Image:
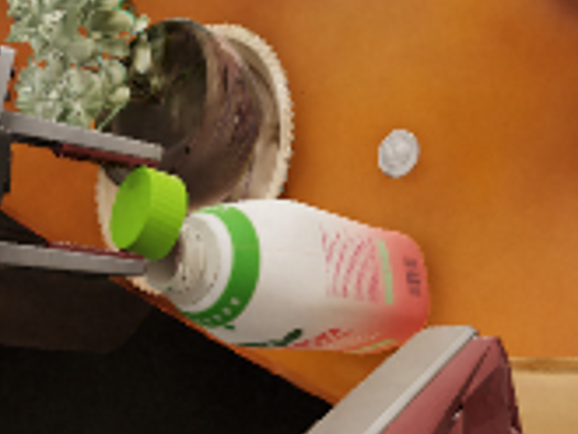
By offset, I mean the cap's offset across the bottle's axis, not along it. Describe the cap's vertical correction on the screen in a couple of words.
Move it down

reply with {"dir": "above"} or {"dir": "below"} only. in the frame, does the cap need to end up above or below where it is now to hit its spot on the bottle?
{"dir": "below"}

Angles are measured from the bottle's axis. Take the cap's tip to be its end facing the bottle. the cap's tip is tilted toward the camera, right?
yes

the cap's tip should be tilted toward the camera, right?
no

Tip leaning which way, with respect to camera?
Toward the camera.

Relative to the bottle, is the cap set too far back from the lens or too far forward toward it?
Too far forward toward the lens, 3.9 mm.

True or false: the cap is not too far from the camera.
True

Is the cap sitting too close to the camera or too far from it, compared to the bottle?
Too close
